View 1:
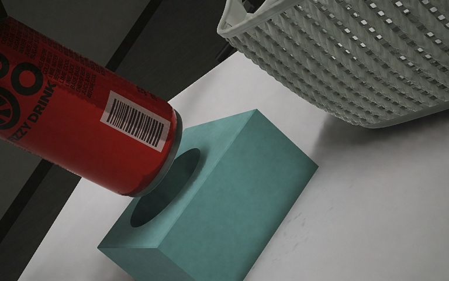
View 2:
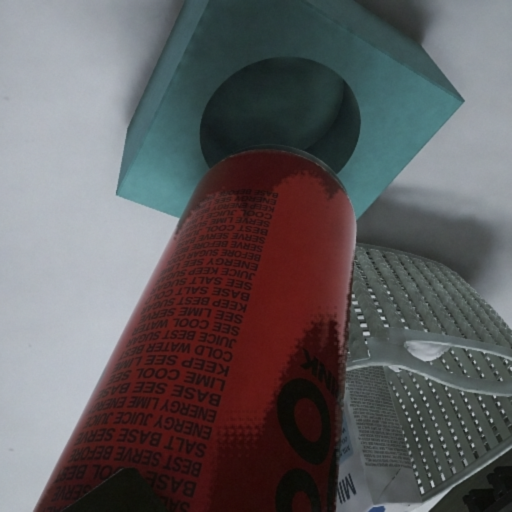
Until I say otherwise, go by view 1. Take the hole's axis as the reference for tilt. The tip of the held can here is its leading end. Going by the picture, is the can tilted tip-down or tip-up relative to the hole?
tip-up
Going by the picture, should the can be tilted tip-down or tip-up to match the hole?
tip-down
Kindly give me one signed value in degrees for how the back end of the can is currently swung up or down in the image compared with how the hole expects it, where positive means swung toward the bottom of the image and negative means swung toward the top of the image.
+13°
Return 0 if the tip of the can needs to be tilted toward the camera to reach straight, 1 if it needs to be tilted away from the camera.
0
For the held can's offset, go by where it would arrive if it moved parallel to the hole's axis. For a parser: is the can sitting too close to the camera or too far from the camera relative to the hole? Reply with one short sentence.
It is too close to the camera.
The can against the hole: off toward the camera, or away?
toward the camera
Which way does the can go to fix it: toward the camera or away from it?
Away from the camera, 14.1 mm.
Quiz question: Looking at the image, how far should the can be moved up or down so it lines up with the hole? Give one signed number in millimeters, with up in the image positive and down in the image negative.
-10.2 mm
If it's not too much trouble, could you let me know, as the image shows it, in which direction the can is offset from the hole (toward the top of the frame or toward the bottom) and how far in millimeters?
Toward the top of the frame, 10.2 mm
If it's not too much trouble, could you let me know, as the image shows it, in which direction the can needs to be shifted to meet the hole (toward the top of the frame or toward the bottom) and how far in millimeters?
Toward the bottom of the frame, 10.2 mm
